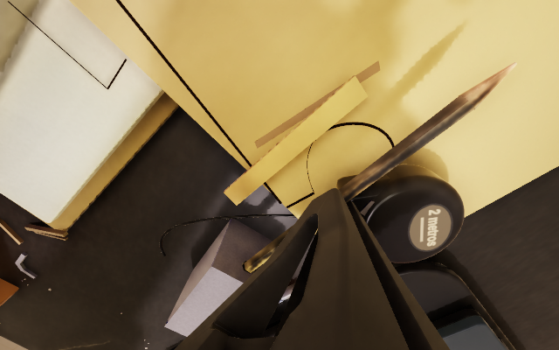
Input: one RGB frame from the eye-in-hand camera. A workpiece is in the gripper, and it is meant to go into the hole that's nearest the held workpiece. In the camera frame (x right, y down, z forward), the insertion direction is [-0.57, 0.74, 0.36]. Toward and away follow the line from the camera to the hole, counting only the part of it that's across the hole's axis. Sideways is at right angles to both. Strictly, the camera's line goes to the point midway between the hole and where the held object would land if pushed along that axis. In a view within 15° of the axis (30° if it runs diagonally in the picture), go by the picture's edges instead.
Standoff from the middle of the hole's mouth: 1.6 mm
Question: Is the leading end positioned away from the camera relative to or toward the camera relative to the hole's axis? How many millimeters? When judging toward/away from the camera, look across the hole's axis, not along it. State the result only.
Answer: Toward, 1.0 mm
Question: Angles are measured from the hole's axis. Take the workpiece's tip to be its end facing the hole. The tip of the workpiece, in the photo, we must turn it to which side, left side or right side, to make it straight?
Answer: right
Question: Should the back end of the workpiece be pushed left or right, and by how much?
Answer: Left, 8°
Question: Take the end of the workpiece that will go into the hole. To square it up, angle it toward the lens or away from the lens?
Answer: Toward the lens
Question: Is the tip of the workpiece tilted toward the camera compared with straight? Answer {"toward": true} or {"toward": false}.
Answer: {"toward": false}
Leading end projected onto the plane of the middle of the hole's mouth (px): [247, 268]
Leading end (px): [249, 266]
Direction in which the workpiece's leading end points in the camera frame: [-0.65, 0.62, 0.44]
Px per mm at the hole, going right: 1.8
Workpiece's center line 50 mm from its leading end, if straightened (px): [303, 204]
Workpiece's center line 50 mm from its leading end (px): [313, 218]
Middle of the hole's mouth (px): [247, 266]
